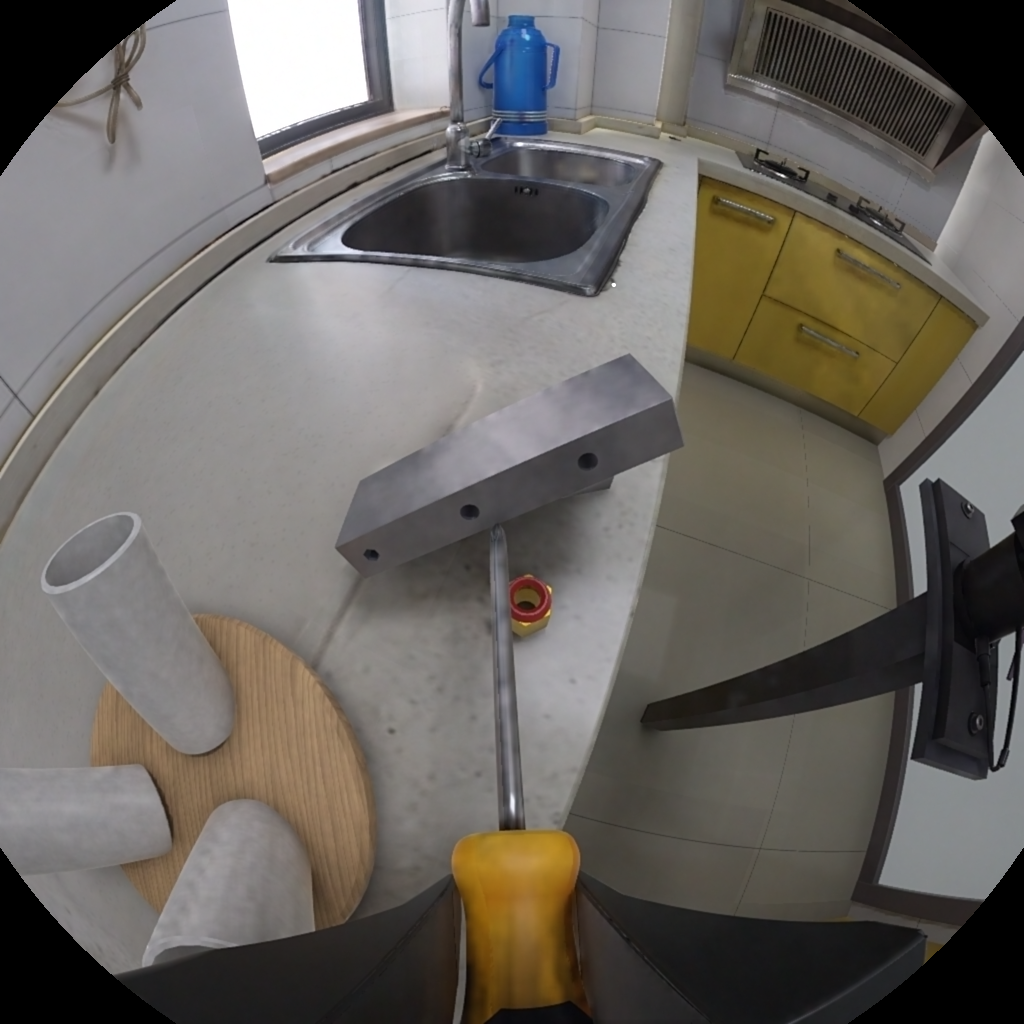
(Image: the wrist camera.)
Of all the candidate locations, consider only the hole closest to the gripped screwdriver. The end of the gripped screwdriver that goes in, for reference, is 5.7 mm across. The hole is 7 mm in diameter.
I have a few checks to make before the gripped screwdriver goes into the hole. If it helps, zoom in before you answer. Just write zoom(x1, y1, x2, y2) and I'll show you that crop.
zoom(420, 460, 550, 590)
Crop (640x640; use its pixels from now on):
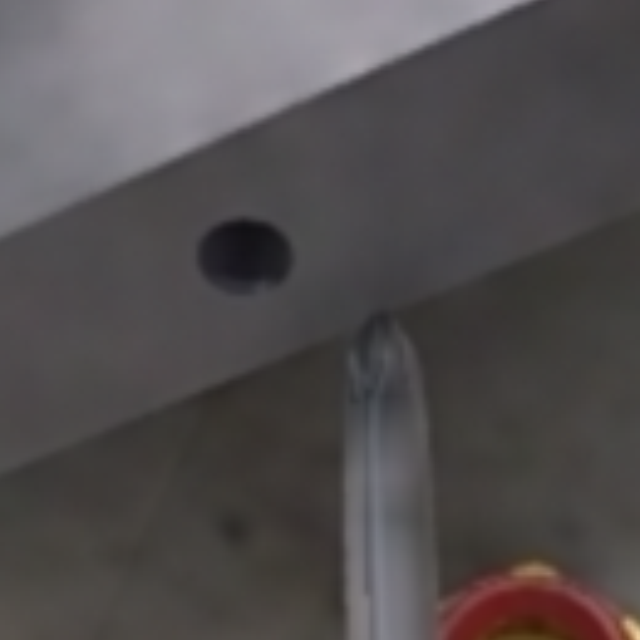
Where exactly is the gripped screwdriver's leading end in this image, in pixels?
(381, 312)
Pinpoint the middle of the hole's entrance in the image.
(245, 257)
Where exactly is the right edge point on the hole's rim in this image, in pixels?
(294, 257)
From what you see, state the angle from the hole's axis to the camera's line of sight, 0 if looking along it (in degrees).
38
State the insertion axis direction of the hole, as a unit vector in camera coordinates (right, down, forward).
[-0.06, -0.62, 0.78]
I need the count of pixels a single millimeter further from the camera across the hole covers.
11.0
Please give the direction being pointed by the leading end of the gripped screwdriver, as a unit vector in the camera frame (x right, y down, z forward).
[-0.05, -0.63, 0.78]
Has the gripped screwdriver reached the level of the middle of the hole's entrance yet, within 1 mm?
Yes
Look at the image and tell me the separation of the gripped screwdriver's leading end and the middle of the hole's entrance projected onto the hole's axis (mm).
0.5
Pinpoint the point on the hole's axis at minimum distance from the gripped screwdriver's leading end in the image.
(244, 261)
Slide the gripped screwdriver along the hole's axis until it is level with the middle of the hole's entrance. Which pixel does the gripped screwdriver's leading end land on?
(380, 308)
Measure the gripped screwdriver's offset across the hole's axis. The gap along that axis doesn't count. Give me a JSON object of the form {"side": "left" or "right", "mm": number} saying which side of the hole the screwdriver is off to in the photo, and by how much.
{"side": "right", "mm": 9.7}
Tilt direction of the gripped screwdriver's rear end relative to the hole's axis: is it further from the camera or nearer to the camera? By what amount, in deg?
0 deg
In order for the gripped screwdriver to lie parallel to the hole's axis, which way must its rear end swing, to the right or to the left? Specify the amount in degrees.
0 deg
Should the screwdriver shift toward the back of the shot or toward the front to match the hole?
Toward the front
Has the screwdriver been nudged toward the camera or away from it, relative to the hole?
Away from it
